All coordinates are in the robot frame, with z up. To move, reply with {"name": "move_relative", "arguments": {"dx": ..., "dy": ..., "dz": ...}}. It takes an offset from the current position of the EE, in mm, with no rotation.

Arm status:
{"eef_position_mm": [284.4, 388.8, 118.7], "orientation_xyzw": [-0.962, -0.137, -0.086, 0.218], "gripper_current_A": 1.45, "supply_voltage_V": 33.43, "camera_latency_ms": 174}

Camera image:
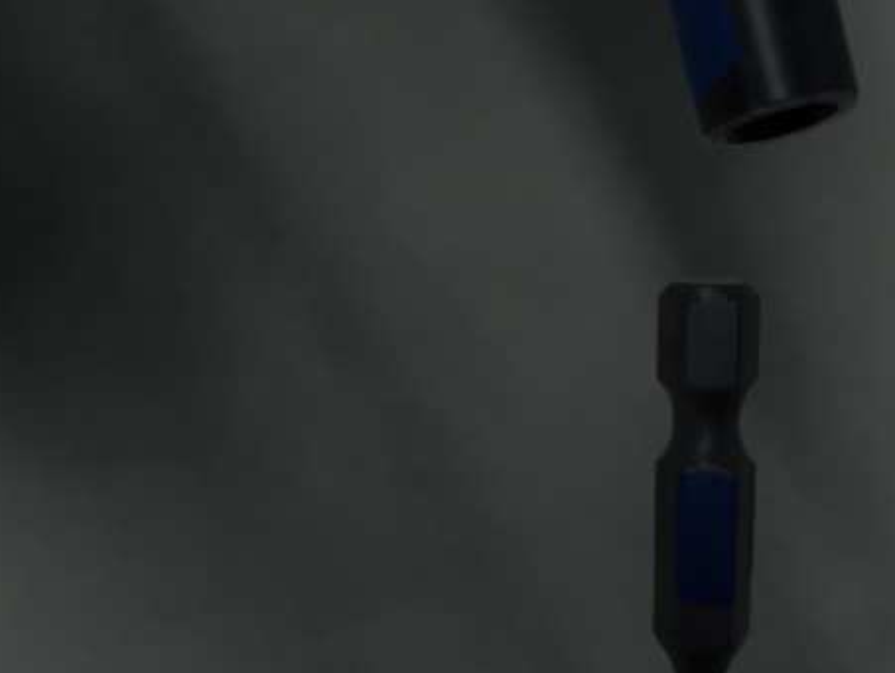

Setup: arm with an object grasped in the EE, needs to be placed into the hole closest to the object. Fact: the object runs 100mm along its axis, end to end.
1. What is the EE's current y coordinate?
388.8 mm

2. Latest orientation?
[-0.962, -0.137, -0.086, 0.218]
